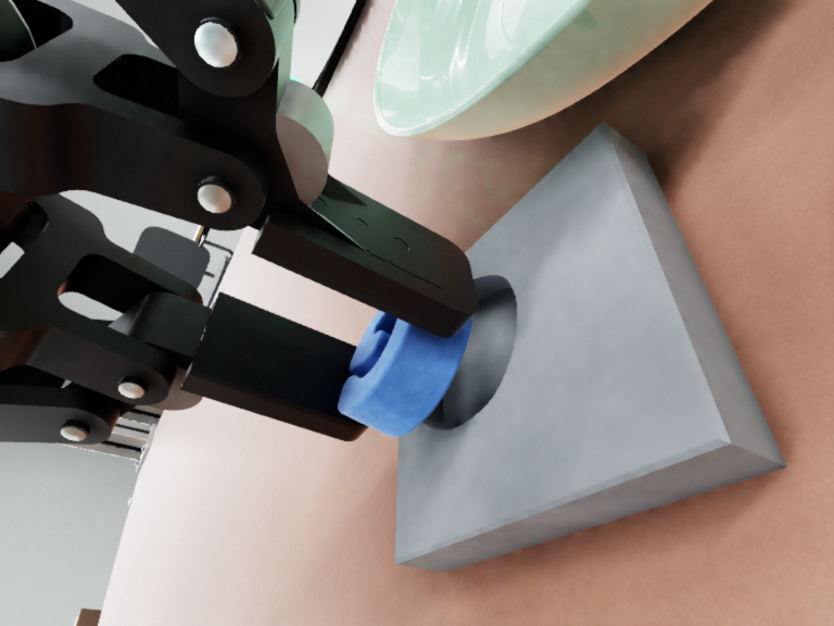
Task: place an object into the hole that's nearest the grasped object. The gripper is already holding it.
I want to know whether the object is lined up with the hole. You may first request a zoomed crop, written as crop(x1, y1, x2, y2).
crop(220, 140, 570, 490)
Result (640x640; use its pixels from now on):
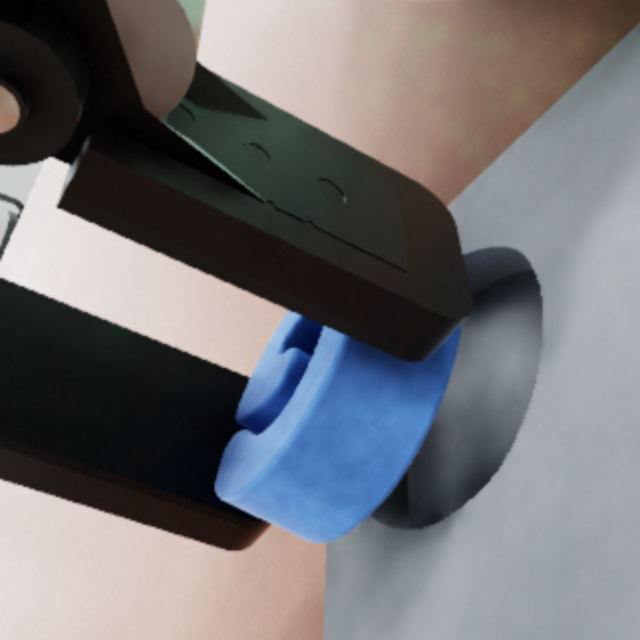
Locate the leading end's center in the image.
x=377, y=417
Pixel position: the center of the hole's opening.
x=441, y=387
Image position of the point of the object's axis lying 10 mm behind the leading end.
x=302, y=377
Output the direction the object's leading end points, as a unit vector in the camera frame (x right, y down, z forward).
[0.84, 0.48, 0.27]
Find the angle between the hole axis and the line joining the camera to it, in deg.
58°
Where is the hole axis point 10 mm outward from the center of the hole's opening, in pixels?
x=371, y=359
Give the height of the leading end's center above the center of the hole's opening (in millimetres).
7 mm
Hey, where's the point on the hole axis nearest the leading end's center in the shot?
x=393, y=368
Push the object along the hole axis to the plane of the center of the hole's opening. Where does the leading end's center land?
x=426, y=435
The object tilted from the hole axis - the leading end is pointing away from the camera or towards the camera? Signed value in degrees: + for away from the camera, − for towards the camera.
-9
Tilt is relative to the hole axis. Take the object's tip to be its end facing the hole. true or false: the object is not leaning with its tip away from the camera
true
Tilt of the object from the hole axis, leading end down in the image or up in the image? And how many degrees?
down, 7°
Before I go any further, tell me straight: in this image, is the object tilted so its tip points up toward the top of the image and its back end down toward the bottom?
No
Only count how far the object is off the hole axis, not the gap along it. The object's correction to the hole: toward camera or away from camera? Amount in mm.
Away from camera, 1 mm.
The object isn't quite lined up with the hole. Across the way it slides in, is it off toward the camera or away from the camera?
toward
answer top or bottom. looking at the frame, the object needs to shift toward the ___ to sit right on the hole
top
